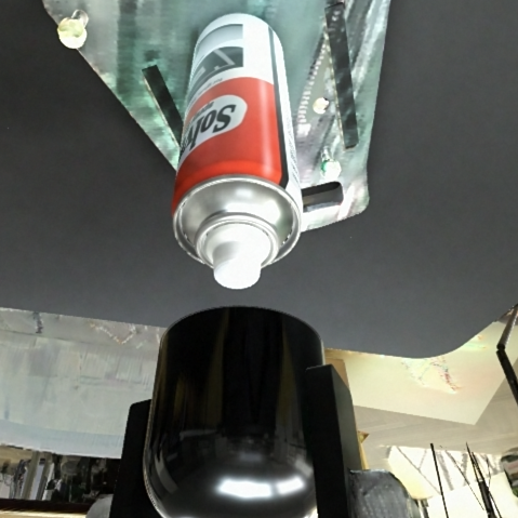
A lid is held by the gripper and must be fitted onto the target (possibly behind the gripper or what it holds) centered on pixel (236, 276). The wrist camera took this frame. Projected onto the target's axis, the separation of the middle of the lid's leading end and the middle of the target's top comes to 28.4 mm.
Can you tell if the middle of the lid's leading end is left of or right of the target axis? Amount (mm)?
1.8 mm right
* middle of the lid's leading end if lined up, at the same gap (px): (235, 345)
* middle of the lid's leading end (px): (241, 352)
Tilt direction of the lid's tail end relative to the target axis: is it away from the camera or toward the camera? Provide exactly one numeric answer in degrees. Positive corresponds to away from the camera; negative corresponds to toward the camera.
-1
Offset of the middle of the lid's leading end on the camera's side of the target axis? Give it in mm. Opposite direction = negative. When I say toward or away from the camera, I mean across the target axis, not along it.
-4.5
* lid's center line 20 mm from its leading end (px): (240, 412)
